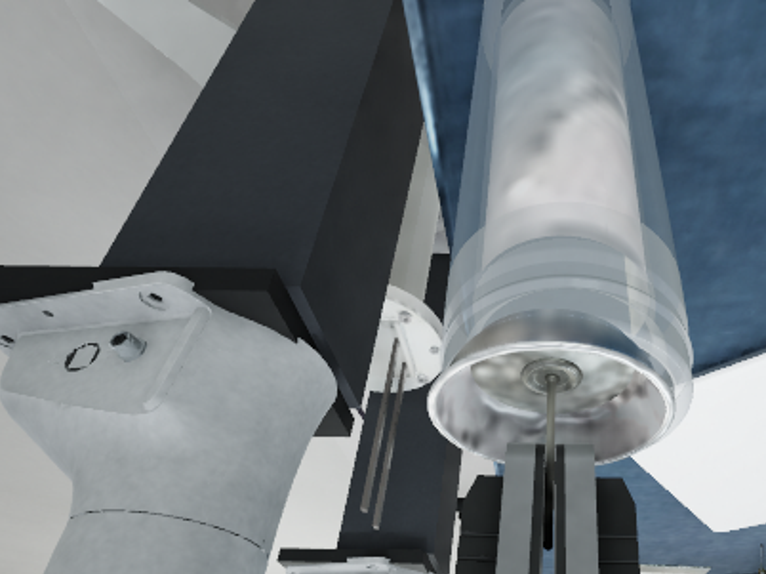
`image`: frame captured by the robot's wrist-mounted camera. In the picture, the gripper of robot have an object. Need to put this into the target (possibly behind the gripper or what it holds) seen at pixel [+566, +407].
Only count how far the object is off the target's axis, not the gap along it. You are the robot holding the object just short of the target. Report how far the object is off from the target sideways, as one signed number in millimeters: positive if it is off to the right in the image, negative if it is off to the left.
-3 mm

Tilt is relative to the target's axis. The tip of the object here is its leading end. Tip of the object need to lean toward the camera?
No

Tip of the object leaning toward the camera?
Yes

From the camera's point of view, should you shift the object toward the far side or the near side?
The far side
